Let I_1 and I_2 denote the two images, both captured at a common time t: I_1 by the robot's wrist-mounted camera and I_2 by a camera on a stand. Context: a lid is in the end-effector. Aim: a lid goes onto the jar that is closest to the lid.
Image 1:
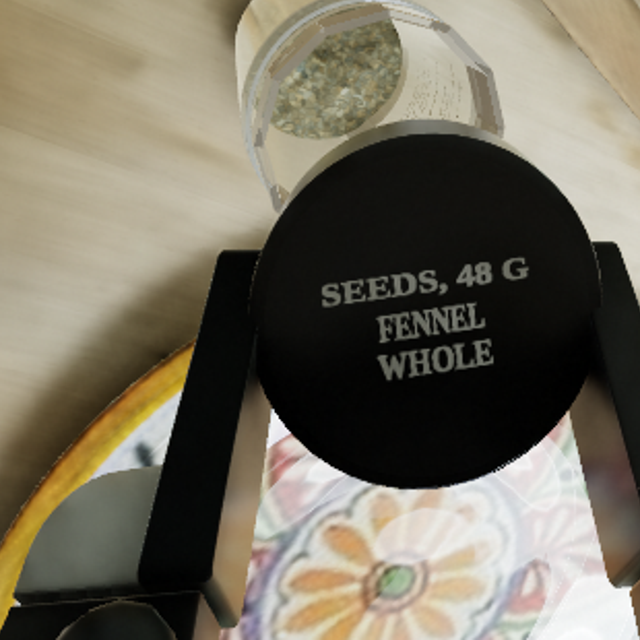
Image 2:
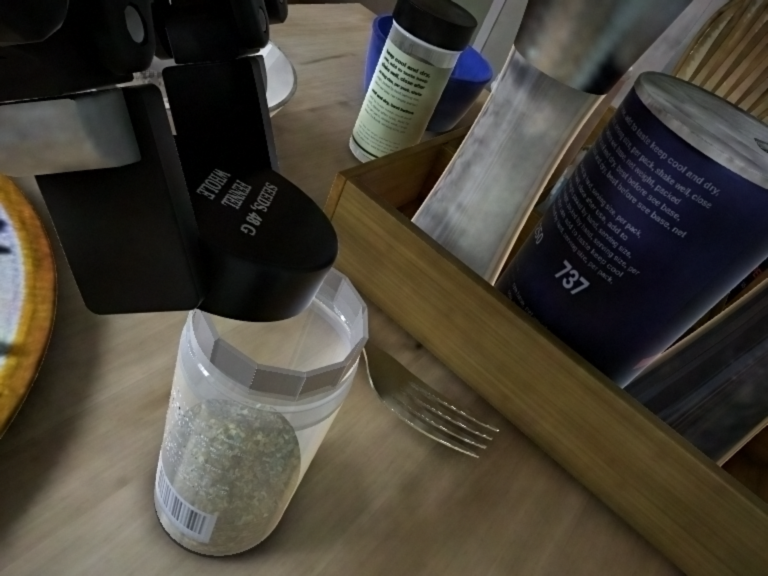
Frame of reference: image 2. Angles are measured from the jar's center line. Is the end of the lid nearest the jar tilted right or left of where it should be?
left

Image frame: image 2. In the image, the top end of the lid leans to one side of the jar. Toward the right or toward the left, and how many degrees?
Toward the right, 10.4°

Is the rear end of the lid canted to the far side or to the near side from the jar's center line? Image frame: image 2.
Far side

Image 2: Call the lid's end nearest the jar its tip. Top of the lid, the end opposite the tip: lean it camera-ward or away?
Camera-ward
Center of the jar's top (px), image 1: (387, 137)
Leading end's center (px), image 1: (423, 274)
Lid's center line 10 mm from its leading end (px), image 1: (428, 302)
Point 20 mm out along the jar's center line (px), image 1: (423, 180)
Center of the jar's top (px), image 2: (288, 304)
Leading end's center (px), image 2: (217, 247)
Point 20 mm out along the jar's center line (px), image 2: (310, 243)
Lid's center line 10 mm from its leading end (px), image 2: (235, 210)
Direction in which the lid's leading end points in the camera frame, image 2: [-0.51, 0.74, 0.43]
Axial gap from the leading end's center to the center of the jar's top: 11.2 mm
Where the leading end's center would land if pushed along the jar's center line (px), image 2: (209, 282)
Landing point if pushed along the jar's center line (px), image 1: (404, 242)
